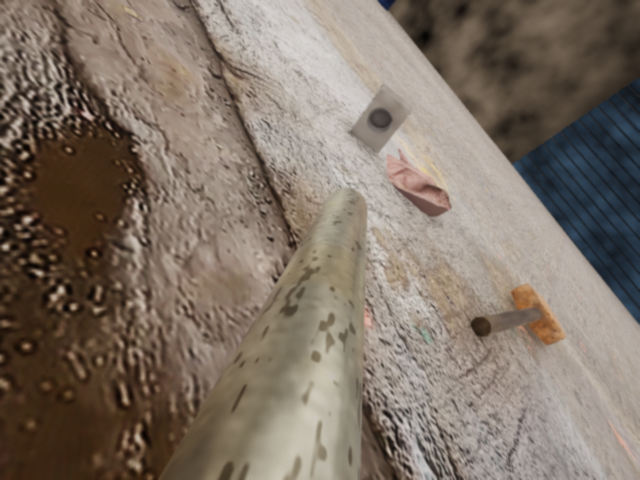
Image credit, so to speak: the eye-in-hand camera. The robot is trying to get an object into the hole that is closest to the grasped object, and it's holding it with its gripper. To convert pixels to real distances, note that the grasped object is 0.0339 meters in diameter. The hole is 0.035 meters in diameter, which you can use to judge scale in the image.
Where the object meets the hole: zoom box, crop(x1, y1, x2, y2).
crop(220, 90, 490, 360)
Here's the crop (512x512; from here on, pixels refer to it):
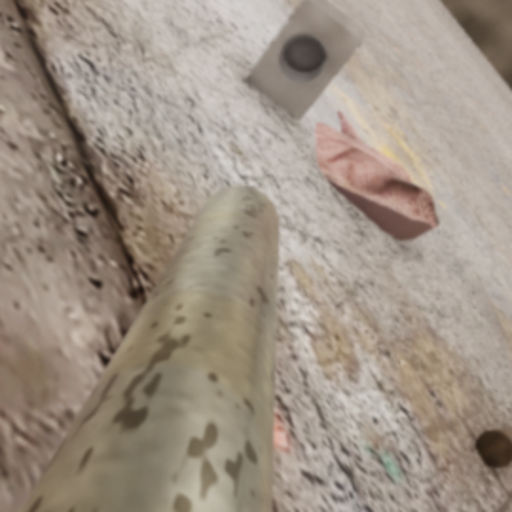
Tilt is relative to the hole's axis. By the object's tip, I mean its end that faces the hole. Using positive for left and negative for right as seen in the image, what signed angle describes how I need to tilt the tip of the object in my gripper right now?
-5°
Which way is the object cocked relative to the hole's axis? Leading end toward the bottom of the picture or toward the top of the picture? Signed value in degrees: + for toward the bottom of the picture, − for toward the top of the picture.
15
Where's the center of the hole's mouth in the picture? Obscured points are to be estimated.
(302, 59)
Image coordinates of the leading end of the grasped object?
(238, 225)
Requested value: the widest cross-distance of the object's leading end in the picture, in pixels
81
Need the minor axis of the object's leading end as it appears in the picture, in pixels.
78
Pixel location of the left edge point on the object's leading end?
(198, 222)
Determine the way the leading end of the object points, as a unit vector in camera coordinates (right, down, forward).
[0.14, -0.31, 0.94]
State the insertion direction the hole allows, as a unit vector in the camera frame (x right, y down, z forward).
[0.22, -0.53, 0.82]
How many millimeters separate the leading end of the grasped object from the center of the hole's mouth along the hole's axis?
Can't tell exactly from nearly end-on: about 244 to 297 mm. A look from the side would settle it.
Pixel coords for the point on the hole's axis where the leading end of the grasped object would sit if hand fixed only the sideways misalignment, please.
(250, 217)
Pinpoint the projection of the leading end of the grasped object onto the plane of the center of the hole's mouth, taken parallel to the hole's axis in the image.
(295, 64)
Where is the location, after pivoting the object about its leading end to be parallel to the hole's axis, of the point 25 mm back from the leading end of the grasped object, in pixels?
(228, 254)
